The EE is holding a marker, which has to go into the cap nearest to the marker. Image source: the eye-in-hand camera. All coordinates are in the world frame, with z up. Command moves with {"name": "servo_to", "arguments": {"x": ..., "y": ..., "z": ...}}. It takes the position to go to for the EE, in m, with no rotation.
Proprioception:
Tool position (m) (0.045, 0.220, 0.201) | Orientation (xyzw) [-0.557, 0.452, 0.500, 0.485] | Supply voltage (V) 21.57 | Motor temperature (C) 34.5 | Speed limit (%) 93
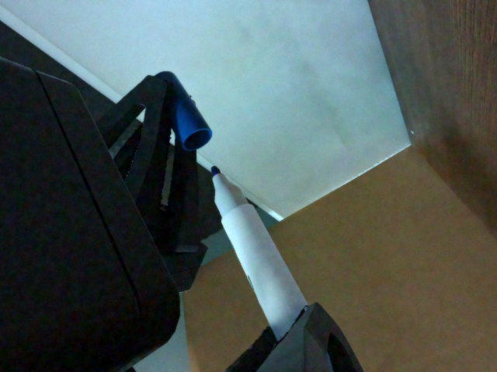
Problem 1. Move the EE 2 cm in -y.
{"name": "servo_to", "arguments": {"x": 0.045, "y": 0.200, "z": 0.201}}
